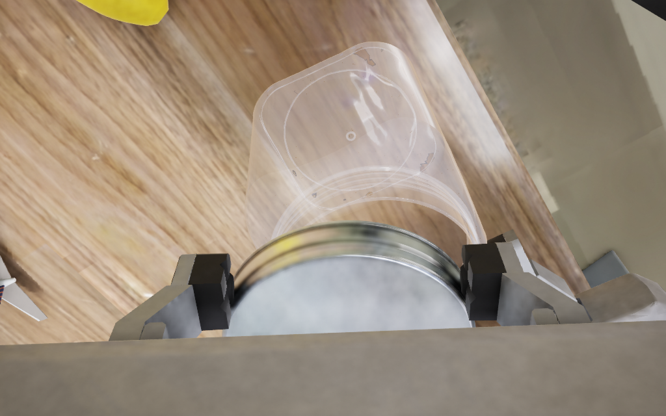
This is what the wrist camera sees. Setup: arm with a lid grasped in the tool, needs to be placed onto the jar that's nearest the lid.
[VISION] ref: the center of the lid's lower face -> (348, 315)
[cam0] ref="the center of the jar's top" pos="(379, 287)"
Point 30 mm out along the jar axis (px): (390, 345)
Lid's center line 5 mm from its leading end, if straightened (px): (349, 325)
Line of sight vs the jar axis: 39°
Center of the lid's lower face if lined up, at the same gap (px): (383, 311)
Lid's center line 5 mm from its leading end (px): (348, 326)
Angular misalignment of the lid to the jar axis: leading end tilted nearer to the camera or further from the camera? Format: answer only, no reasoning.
Nearer
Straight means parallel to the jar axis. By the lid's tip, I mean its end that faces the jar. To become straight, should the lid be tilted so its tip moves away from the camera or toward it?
It should be tilted so its tip moves away from the camera.
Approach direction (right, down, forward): [-0.06, -0.52, 0.85]
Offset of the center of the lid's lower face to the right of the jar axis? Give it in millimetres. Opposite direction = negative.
-12.2
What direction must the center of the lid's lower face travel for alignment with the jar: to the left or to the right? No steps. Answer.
Right
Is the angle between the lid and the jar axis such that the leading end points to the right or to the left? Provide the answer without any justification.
Right
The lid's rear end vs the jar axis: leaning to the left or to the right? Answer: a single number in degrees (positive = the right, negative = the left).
-4
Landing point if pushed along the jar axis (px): (345, 290)
